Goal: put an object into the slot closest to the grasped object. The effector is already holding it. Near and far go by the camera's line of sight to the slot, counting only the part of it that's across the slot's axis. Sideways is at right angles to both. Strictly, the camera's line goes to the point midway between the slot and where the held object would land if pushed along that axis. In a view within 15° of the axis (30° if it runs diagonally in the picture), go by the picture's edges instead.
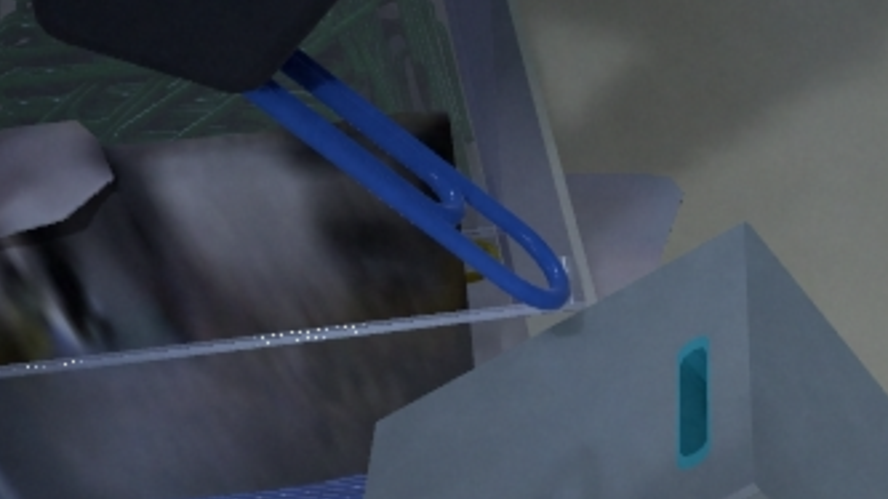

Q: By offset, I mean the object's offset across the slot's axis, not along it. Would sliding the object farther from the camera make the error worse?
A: Yes
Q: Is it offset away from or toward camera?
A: Away
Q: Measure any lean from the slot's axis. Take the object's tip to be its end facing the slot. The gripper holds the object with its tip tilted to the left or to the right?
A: The tip is tilted to the right.
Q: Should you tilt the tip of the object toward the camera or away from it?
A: away
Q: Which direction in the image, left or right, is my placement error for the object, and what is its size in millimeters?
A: Left, 2 mm
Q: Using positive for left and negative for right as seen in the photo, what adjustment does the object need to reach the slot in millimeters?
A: -2 mm
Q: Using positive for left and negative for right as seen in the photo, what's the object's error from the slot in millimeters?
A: +2 mm
